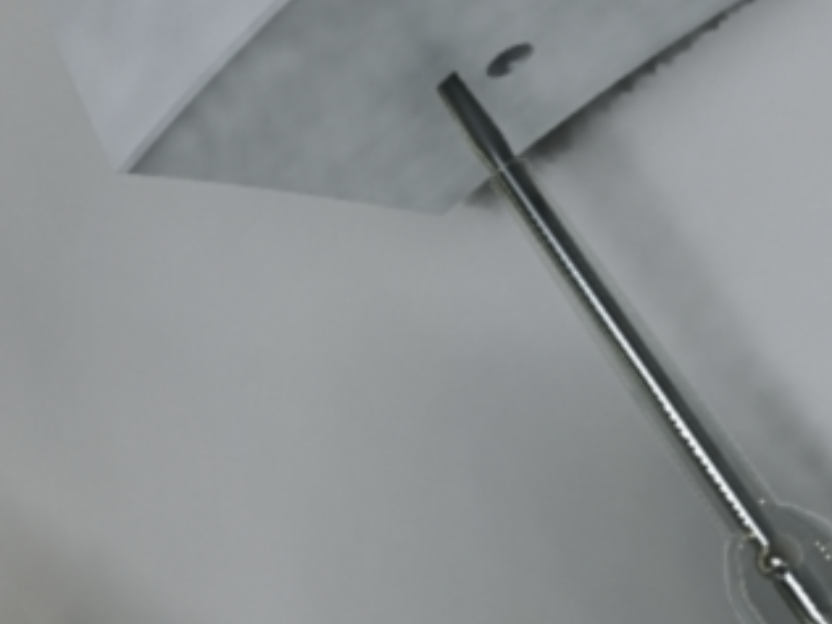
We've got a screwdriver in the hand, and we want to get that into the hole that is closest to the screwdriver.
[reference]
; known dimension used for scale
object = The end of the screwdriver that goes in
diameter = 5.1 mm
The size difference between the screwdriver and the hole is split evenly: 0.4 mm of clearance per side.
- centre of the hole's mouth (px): (510, 60)
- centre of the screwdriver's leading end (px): (445, 80)
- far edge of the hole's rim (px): (515, 70)
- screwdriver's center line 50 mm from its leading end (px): (694, 439)
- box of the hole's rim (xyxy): [486, 43, 533, 77]
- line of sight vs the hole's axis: 63°

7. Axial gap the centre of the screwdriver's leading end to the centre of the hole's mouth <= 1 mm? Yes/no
yes
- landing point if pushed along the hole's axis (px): (442, 75)

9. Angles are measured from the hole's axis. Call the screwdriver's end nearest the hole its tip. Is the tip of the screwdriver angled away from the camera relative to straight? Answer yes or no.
no

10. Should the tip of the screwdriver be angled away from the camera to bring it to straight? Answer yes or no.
yes

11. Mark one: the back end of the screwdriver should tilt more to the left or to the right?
left

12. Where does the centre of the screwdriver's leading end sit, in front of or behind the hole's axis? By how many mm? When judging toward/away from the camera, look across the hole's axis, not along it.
in front, 5.9 mm

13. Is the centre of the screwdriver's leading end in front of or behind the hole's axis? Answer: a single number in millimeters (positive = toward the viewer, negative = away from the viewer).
5.9
